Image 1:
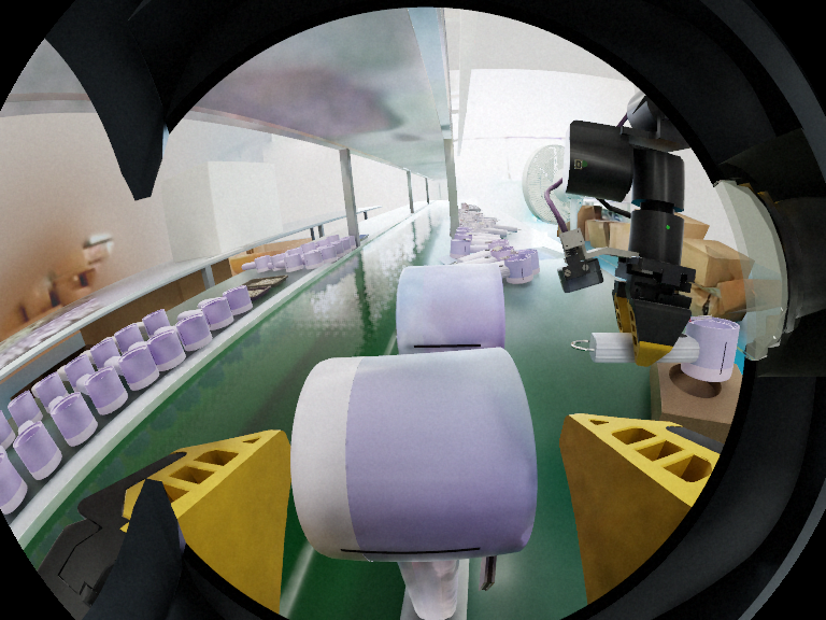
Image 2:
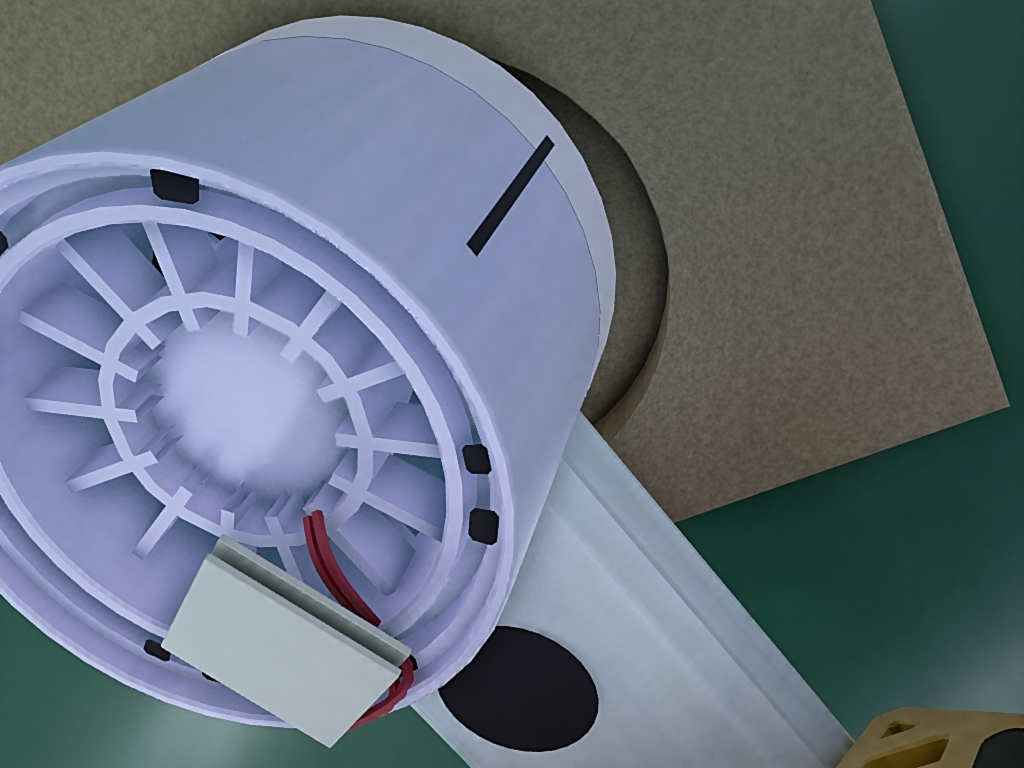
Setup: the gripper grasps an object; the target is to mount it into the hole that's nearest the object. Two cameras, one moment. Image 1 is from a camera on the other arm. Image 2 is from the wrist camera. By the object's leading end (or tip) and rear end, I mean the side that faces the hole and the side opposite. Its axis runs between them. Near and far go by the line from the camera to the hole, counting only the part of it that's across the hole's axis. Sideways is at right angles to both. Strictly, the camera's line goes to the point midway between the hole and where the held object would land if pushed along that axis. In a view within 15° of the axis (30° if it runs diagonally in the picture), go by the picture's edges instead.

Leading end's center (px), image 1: (705, 371)
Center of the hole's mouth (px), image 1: (695, 379)
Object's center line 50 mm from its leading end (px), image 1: (712, 326)
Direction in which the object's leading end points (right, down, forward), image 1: [0.06, 0.98, 0.17]
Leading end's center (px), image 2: (384, 256)
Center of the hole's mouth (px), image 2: (431, 295)
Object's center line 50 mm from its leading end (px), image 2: (207, 457)
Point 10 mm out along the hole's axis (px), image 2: (417, 315)
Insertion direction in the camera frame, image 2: [0.12, -0.35, 0.93]
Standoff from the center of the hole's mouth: 11.2 mm
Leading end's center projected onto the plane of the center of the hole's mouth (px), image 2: (401, 238)
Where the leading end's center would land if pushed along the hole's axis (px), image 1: (702, 380)
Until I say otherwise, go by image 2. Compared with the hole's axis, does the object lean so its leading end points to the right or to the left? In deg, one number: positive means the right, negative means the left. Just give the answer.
7
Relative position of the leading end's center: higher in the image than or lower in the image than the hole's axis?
Higher
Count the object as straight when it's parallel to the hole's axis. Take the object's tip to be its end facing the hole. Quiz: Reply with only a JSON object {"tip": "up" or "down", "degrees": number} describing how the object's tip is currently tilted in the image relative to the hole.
{"tip": "up", "degrees": 9}
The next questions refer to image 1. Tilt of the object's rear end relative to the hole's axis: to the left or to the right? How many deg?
Left, 9 degrees
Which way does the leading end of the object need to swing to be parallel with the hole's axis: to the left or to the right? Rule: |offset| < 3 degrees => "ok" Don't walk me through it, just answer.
Left
